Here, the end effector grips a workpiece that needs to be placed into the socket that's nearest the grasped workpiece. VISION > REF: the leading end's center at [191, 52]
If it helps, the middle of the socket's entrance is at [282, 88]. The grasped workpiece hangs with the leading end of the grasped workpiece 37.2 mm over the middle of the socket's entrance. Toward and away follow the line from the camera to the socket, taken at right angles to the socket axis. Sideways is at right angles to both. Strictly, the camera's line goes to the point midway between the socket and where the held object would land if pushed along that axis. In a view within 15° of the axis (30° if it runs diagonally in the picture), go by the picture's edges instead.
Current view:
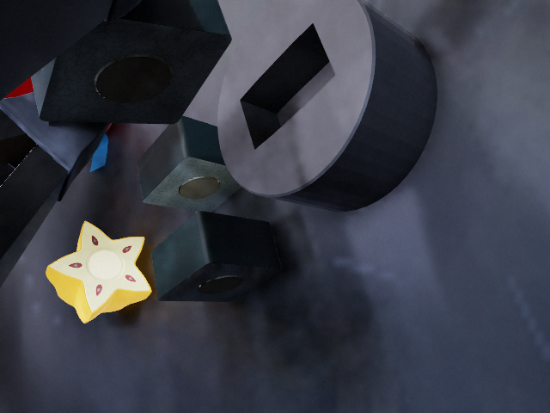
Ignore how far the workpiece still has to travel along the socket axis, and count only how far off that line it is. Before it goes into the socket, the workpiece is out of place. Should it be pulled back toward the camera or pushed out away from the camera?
Pushed out

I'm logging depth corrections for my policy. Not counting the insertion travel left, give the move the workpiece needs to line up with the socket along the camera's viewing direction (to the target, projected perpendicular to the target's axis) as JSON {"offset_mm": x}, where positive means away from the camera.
{"offset_mm": 4.3}

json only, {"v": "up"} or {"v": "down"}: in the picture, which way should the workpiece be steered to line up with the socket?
{"v": "up"}

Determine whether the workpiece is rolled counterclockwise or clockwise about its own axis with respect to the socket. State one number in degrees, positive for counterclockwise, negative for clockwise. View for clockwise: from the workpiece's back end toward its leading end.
-5.0

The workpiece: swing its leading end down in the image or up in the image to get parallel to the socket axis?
down

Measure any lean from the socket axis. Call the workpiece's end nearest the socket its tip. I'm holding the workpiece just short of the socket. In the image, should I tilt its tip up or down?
Down

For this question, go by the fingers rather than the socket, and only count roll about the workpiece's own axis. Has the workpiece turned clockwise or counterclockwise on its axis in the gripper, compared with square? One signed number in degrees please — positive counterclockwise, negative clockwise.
-7.4

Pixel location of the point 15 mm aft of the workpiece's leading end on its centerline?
[137, 46]

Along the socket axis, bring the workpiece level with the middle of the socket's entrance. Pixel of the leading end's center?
[289, 94]

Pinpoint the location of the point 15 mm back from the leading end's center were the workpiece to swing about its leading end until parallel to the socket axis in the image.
[140, 31]

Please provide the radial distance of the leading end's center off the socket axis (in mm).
4.4
